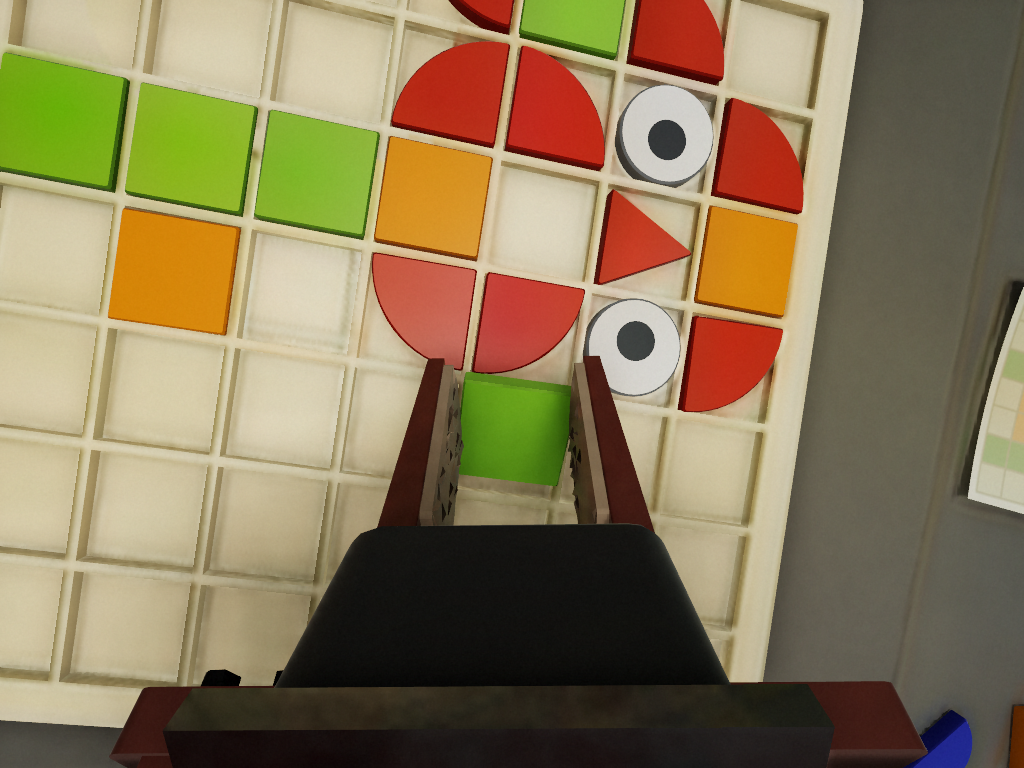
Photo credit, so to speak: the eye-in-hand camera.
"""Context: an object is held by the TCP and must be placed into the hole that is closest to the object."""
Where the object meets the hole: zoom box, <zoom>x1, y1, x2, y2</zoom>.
<zoom>390, 300, 680, 590</zoom>
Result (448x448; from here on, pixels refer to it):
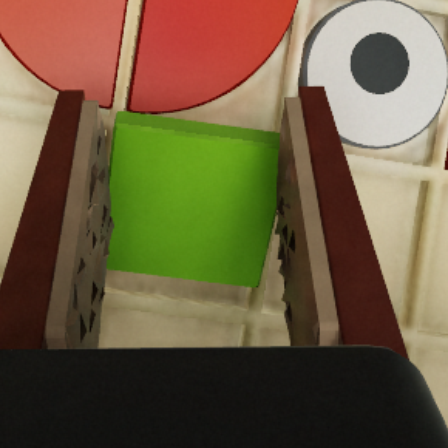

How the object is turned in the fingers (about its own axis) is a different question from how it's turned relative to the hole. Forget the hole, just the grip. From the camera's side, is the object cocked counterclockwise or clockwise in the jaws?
clockwise

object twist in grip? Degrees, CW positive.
+10°

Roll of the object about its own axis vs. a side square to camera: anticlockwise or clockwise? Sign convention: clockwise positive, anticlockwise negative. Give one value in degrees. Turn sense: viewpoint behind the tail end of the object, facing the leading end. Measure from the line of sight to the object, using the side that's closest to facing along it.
+8

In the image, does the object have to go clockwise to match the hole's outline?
Yes.

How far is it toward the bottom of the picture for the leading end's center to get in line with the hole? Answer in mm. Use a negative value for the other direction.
+5.5

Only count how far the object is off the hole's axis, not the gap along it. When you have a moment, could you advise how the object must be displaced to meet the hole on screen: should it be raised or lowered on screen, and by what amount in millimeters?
Lowered, 5.5 mm

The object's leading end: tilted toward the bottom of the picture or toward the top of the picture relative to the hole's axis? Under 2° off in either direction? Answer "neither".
up

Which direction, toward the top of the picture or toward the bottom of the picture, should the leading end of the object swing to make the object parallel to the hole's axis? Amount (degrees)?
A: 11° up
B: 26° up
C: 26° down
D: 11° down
C

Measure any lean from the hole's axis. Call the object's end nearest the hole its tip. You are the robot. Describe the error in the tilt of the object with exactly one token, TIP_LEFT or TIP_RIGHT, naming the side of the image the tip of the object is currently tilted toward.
TIP_RIGHT

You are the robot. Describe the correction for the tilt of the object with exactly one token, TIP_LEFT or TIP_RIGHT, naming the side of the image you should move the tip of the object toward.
TIP_LEFT

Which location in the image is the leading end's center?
(190, 195)

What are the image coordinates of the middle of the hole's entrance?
(185, 222)

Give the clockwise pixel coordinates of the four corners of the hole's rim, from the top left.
(120, 131), (273, 155), (248, 311), (94, 291)

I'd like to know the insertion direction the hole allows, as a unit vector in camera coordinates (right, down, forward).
[-0.12, -0.03, 0.99]

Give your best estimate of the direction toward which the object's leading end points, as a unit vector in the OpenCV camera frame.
[0.01, -0.46, 0.89]

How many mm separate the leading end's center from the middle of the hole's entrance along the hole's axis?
Hard to tell from nearly end-on: probably 4 to 18 mm. A side view would help.

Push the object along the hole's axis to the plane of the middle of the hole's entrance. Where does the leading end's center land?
(183, 190)
